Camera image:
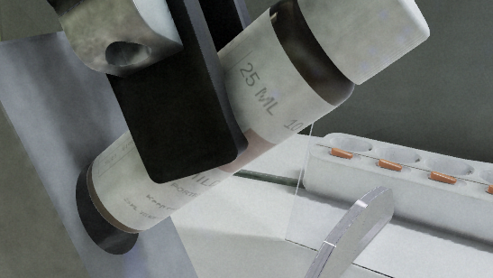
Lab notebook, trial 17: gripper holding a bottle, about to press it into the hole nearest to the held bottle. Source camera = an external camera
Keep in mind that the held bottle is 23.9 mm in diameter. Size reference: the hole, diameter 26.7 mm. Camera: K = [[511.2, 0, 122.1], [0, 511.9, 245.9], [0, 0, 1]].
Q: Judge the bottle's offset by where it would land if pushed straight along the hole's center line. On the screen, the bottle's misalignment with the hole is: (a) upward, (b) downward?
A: (a) upward
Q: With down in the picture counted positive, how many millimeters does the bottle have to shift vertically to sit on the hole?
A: 2.0 mm
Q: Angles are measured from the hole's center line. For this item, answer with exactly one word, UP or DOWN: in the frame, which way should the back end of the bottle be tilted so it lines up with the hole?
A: DOWN
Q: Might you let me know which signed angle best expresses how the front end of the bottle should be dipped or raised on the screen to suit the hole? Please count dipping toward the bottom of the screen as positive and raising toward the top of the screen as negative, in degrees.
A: -13°
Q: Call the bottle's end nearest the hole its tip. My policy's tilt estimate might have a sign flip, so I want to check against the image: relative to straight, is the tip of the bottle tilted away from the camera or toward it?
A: The tip is tilted away from the camera.
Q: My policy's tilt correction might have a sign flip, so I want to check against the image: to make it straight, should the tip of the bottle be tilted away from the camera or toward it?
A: The tip should be tilted toward the camera.
